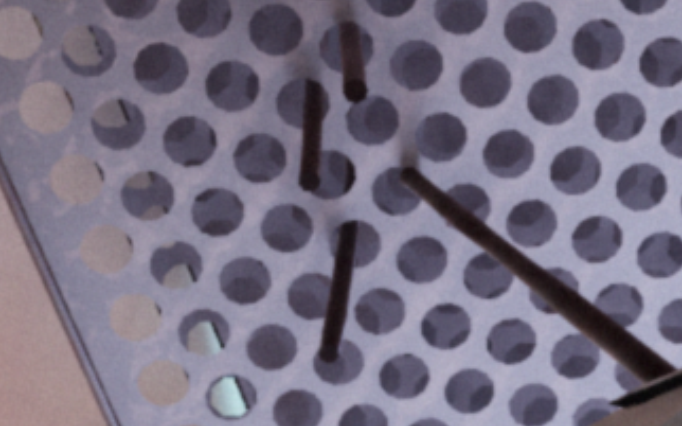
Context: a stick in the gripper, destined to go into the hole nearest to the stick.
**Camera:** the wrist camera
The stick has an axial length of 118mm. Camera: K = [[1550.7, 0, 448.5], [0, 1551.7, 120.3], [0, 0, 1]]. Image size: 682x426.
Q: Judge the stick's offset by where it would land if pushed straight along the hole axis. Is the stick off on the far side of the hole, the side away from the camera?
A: No
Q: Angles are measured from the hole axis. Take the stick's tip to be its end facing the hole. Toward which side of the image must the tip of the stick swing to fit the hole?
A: Right
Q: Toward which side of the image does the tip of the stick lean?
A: Left
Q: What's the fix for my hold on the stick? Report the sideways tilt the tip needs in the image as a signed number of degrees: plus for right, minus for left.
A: 12°
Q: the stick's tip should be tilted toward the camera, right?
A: yes
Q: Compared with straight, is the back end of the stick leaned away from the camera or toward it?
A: Toward the camera
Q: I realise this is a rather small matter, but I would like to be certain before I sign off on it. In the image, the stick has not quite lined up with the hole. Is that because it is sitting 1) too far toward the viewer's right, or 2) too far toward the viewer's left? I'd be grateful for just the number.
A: 1
